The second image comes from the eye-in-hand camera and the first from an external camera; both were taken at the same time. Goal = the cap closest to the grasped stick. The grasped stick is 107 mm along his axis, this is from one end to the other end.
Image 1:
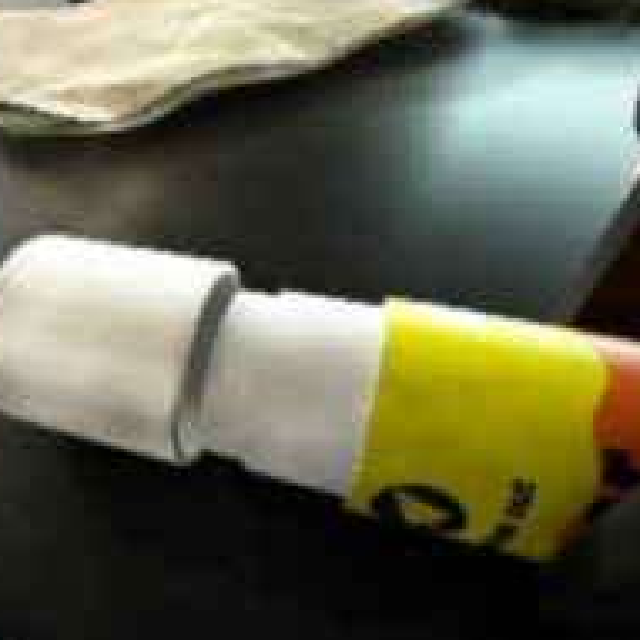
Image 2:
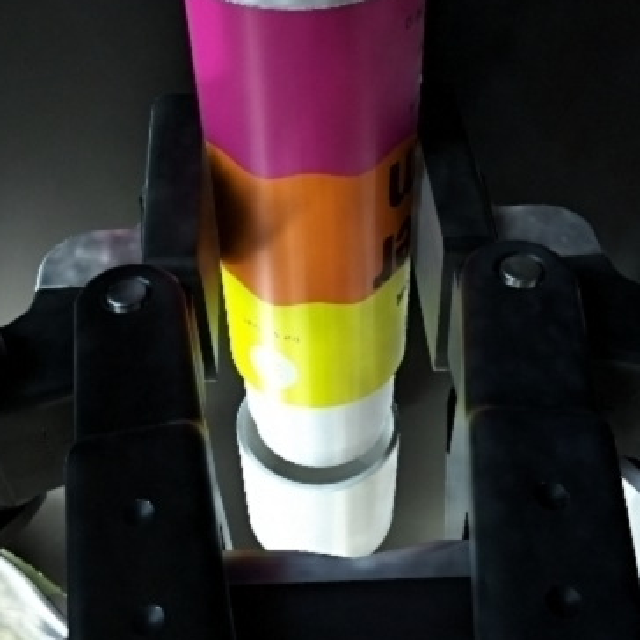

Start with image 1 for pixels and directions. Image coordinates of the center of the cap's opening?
(212, 365)
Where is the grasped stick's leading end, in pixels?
(224, 369)
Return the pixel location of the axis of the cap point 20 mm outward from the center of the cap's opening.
(347, 395)
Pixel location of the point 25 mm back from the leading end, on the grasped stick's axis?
(398, 408)
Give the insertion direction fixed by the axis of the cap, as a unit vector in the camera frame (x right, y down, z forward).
[-0.95, -0.20, 0.24]
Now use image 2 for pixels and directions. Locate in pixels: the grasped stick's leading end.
(320, 414)
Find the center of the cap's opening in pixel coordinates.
(318, 420)
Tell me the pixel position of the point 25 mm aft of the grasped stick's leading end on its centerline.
(317, 321)
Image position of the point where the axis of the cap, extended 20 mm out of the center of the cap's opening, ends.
(315, 349)
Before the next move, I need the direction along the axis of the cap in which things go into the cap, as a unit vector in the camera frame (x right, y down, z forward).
[0.04, 0.71, 0.70]
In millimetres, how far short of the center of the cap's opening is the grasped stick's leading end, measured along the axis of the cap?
2.0 mm
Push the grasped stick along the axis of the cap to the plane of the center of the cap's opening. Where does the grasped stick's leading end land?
(320, 421)
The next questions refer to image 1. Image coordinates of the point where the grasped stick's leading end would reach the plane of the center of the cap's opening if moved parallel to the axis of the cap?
(211, 366)
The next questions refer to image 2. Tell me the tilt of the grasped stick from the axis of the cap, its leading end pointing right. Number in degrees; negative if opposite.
0
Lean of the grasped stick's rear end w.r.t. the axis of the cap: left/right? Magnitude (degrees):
0 deg
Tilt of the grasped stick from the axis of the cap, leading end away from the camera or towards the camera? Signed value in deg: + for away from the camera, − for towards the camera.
0
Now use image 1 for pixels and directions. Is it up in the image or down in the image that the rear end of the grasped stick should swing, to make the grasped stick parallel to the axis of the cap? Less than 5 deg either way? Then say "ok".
ok
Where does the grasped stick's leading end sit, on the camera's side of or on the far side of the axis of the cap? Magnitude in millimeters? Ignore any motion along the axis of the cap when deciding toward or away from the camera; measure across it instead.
0.4 mm to the camera's side
